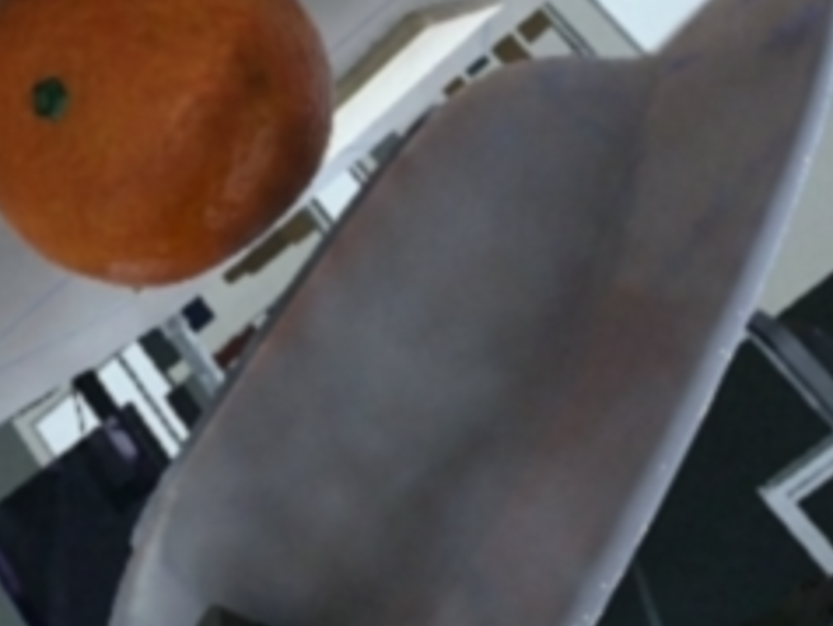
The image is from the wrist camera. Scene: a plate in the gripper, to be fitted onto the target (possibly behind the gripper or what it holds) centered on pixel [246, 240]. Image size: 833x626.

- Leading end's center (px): (299, 310)
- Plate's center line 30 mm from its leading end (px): (422, 403)
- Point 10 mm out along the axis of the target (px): (276, 279)
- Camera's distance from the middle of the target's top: 18.2 cm
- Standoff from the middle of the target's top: 17.9 mm
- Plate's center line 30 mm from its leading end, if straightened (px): (394, 433)
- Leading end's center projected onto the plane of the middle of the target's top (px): (246, 241)

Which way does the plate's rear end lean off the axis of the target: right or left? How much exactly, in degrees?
Right, 15°

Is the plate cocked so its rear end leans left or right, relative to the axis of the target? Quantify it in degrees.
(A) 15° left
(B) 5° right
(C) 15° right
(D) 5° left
C

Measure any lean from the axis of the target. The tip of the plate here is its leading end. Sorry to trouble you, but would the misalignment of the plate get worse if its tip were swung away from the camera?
Yes

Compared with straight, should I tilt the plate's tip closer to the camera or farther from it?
Closer to the camera.
